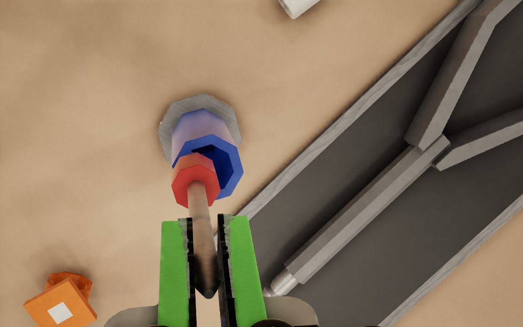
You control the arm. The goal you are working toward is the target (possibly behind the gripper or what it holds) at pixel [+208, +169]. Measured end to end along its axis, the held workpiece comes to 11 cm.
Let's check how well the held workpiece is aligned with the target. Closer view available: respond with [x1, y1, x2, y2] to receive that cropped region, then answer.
[130, 100, 290, 260]
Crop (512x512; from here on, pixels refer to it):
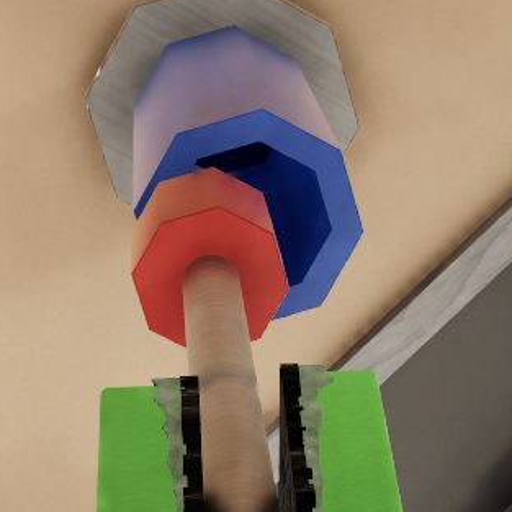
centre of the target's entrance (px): (250, 221)
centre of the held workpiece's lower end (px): (205, 236)
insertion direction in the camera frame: [-0.15, -0.24, 0.96]
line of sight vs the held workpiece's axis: 16°
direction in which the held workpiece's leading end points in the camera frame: [-0.14, -0.25, 0.96]
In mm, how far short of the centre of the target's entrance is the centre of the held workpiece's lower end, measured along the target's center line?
Unclear from nearly end-on: about 0 to 20 mm. A side view would help.
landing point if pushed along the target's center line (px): (202, 216)
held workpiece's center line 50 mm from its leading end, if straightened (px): (222, 357)
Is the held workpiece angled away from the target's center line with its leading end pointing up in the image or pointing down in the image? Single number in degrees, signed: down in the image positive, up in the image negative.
0
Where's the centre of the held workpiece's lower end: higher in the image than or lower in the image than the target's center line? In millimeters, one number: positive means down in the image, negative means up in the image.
-1
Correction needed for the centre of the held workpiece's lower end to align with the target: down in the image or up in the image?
down
